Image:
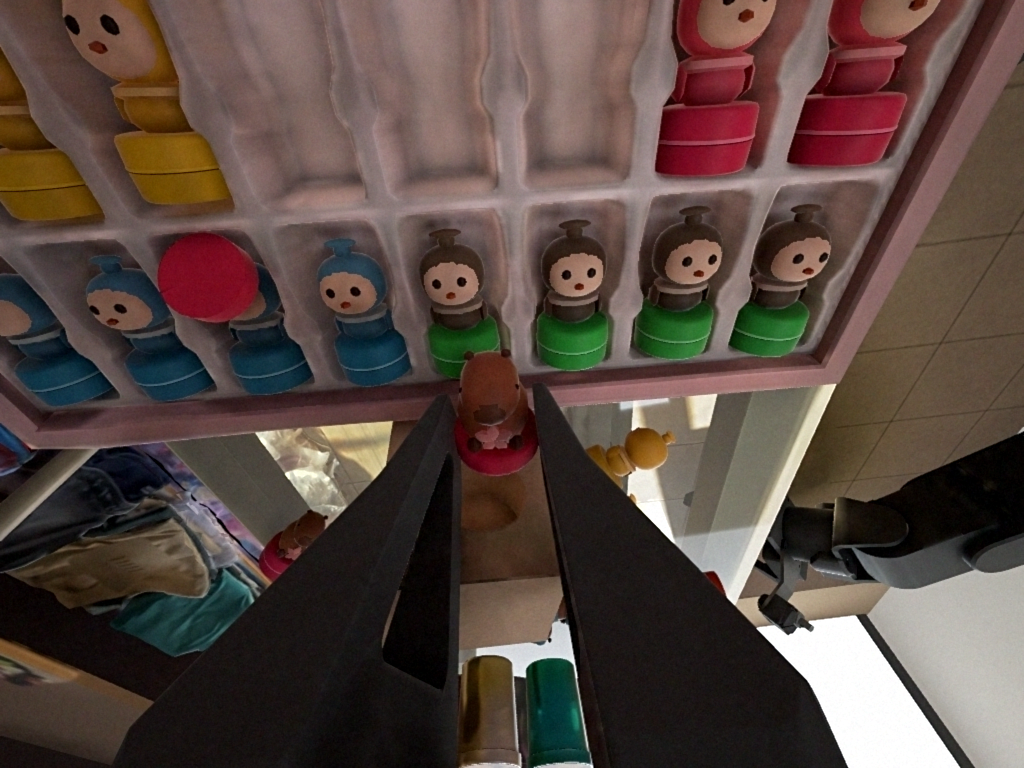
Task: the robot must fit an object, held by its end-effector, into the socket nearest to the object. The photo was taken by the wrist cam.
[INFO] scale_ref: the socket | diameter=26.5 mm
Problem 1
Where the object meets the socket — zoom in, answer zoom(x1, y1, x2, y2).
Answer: zoom(320, 270, 600, 550)
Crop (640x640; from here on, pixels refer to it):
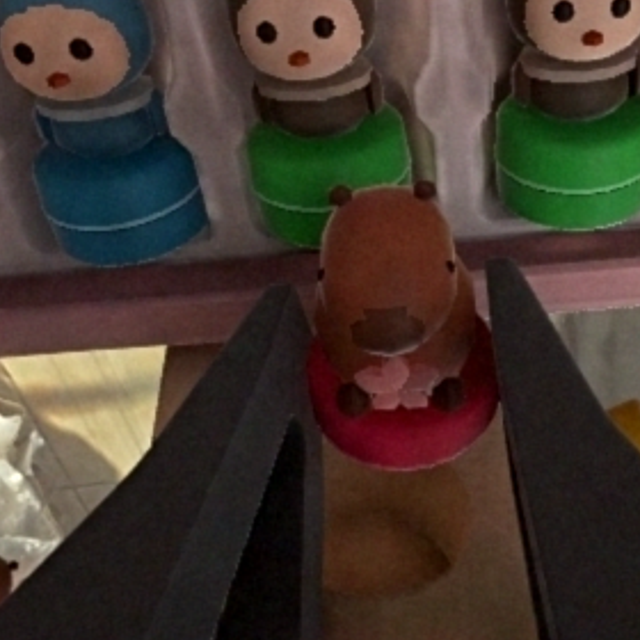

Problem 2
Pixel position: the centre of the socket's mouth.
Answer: [374, 508]

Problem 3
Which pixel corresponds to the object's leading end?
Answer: [405, 386]

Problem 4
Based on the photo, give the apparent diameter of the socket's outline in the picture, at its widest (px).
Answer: 198 px

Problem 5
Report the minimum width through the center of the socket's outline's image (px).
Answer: 163 px

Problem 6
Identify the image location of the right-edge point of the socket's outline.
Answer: [472, 516]

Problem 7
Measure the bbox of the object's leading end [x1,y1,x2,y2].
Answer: [310, 312, 500, 471]

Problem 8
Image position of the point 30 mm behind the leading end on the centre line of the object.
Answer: [382, 205]

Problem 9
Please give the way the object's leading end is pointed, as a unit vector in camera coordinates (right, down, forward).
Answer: [0.05, 0.67, 0.74]

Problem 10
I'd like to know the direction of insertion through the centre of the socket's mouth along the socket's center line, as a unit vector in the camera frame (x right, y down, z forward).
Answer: [-0.10, 0.80, 0.60]

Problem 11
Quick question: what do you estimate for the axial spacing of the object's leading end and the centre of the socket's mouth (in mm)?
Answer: 23.0 mm

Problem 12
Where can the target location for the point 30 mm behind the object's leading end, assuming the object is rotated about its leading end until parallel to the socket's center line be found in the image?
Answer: [428, 171]

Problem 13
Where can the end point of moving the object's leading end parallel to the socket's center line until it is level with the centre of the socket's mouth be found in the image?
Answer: [392, 507]

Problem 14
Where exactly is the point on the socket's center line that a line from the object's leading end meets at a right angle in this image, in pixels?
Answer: [384, 386]

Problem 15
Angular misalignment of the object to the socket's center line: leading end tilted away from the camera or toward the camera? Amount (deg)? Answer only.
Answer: away, 11.0°

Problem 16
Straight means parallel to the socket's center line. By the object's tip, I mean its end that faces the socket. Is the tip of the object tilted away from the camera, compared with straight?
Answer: Yes

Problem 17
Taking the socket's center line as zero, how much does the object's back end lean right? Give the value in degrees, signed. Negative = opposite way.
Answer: -7.9

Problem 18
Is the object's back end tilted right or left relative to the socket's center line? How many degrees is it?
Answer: left, 7.9°
